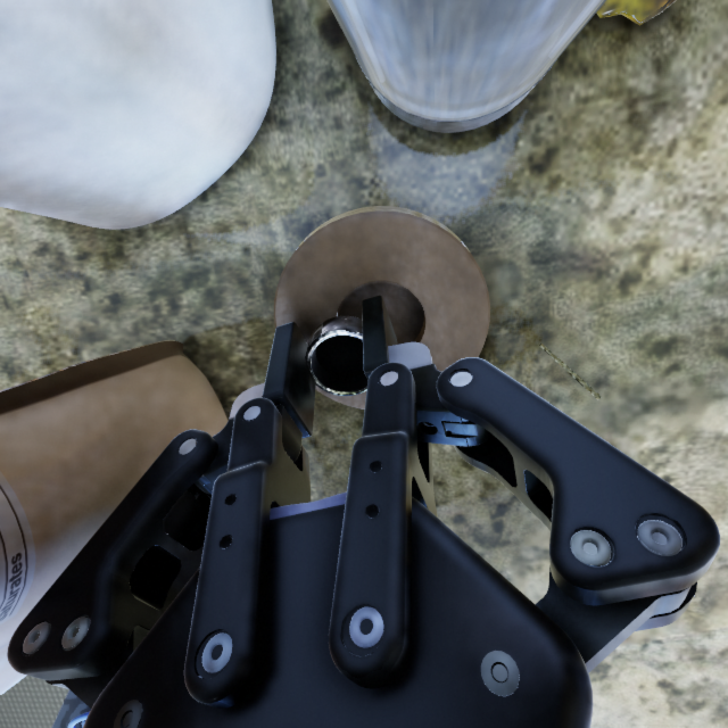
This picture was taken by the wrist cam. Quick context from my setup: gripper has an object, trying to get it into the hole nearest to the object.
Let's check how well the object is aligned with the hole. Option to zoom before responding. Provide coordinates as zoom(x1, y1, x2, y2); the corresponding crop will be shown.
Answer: zoom(260, 230, 490, 460)
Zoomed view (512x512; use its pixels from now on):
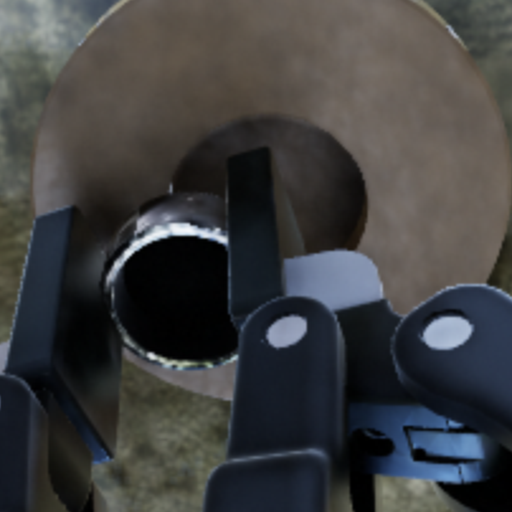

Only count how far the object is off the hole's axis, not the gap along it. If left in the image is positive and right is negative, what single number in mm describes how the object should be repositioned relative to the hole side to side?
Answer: -11.8 mm

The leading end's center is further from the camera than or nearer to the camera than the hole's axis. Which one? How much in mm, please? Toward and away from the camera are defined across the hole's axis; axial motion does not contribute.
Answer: Further, 10.6 mm

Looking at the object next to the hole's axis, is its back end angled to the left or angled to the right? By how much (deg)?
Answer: Right, 2 degrees
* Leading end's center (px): (190, 265)
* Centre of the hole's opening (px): (267, 210)
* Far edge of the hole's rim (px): (255, 296)
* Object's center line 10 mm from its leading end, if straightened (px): (184, 294)
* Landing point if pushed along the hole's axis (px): (191, 258)
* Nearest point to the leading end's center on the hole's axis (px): (267, 217)
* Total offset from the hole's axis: 15.9 mm
